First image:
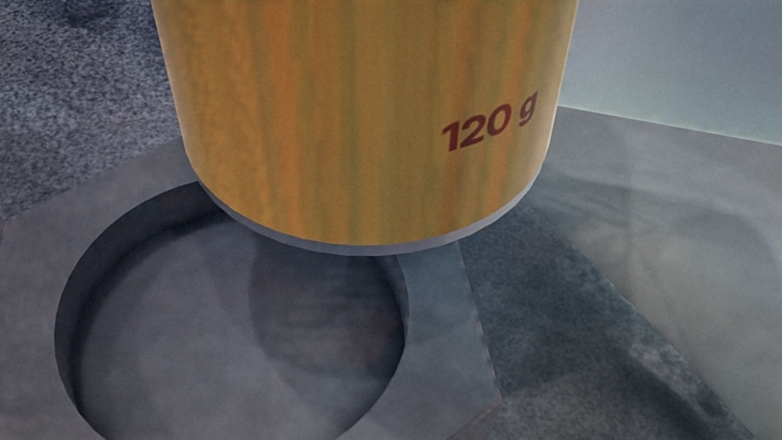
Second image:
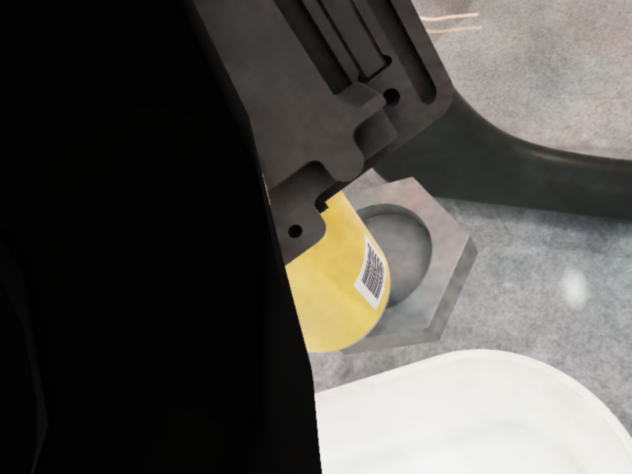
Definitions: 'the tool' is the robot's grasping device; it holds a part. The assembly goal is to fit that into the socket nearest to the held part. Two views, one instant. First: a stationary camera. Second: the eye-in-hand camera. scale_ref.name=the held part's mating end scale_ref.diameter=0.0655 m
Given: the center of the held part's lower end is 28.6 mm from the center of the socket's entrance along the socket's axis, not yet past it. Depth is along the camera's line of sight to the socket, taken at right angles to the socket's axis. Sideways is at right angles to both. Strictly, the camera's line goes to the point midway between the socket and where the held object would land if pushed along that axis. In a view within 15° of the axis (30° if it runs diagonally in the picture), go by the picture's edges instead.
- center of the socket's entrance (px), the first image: (236, 304)
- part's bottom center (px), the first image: (367, 121)
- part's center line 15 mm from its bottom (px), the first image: (367, 52)
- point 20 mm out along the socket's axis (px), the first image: (225, 242)
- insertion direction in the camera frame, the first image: [-0.06, 0.62, 0.78]
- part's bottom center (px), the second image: (326, 288)
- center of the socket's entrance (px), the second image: (372, 255)
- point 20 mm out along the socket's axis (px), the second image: (358, 239)
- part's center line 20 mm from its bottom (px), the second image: (311, 273)
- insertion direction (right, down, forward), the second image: [0.44, 0.46, 0.77]
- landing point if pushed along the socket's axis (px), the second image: (349, 308)
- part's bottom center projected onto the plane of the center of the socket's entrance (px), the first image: (362, 219)
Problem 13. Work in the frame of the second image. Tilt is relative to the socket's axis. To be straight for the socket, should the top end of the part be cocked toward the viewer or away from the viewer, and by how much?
Away from the viewer, 6°
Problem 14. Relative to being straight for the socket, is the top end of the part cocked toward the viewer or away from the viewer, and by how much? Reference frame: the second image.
Toward the viewer, 6°
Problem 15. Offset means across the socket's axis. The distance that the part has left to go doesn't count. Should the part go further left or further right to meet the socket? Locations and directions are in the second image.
right
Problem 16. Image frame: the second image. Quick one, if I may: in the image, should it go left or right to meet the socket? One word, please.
right
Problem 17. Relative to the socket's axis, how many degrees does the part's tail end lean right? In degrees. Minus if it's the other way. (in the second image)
1
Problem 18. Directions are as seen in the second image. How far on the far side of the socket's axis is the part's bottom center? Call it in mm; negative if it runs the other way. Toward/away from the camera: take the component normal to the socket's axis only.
-15
